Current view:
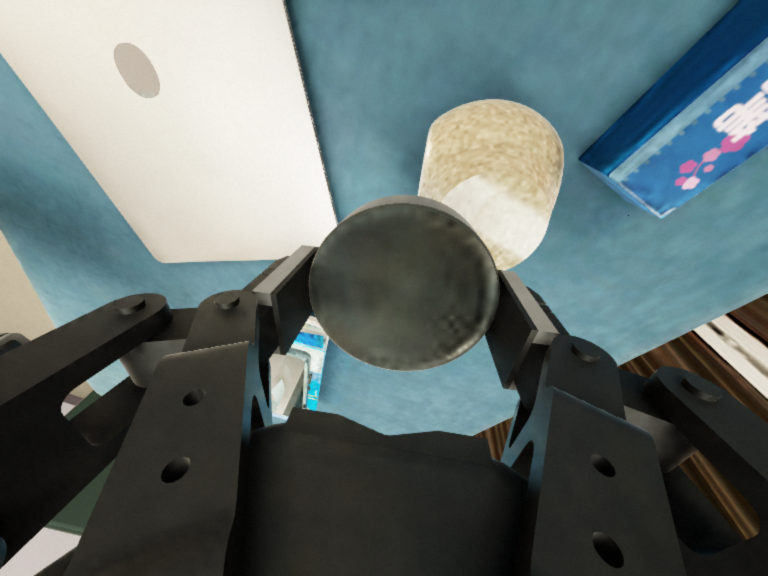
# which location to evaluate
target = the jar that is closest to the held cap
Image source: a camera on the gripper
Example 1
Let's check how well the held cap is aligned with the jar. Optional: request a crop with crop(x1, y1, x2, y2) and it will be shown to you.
crop(250, 0, 720, 470)
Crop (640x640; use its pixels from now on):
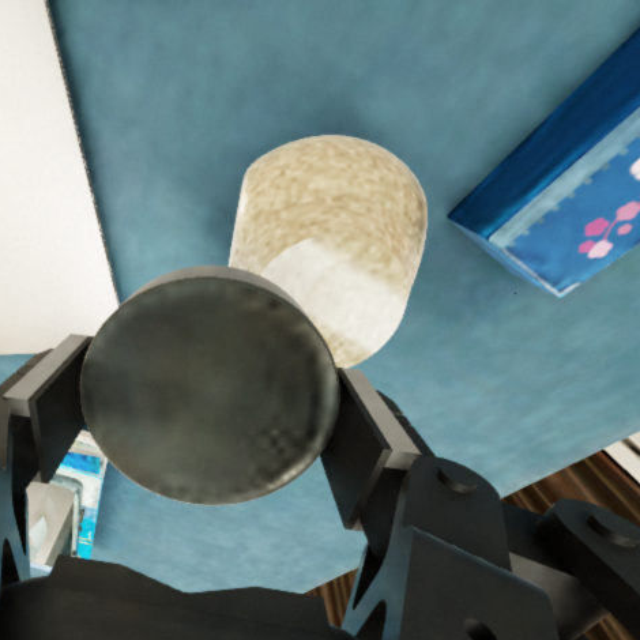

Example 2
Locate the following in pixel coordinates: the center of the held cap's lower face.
(207,380)

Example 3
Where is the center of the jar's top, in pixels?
(322,313)

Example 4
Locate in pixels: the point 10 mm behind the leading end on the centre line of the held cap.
(206,396)

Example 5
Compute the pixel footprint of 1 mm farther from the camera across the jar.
2.5

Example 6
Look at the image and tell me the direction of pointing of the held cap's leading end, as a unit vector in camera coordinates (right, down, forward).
[0.11, -0.47, 0.88]

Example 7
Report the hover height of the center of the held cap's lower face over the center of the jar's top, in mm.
37.4

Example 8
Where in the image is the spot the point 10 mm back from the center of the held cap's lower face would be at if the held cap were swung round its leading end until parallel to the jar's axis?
(204,401)

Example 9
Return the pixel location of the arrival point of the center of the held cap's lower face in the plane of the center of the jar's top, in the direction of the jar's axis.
(216,323)

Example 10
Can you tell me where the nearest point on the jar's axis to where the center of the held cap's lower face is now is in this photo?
(345,372)

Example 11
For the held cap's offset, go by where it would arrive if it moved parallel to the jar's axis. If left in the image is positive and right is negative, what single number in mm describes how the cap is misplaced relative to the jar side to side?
+38.3 mm

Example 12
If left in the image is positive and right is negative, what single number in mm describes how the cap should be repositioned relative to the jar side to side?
-38.3 mm

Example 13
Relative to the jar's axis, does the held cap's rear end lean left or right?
Right

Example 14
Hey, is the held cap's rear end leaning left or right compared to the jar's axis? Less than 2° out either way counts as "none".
Right

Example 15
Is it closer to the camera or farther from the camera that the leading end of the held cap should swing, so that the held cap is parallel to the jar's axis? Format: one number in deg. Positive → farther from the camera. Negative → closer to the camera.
-9.4

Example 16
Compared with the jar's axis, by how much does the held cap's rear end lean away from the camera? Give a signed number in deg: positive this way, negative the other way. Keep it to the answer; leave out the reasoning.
-9.4

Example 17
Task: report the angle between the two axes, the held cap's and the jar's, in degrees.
10.2
